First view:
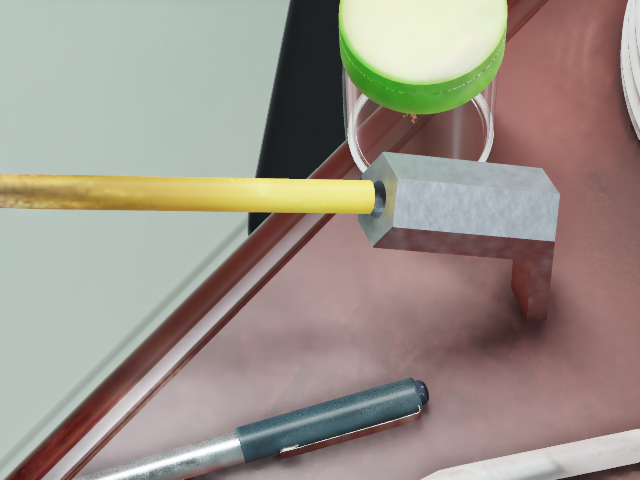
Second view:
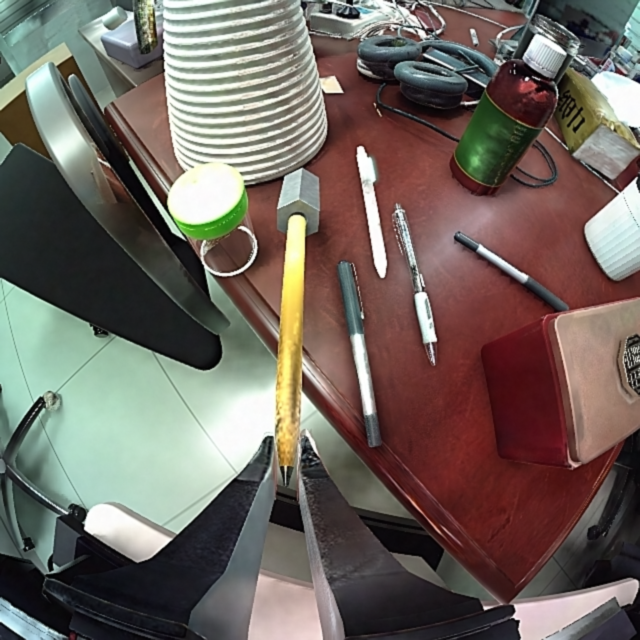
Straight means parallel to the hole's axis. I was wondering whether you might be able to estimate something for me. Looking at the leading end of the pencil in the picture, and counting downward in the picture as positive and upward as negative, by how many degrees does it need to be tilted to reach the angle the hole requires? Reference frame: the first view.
+4°
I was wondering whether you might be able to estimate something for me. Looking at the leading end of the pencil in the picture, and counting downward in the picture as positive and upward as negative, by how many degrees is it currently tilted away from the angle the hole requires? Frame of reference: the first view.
-4°
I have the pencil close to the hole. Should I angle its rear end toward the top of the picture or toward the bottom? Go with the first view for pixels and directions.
Top
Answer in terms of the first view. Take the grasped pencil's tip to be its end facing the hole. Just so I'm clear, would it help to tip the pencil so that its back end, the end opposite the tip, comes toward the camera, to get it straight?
Yes
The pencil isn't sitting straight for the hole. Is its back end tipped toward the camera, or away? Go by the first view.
Away
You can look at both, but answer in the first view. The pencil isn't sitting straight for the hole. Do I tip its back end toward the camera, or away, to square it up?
Toward
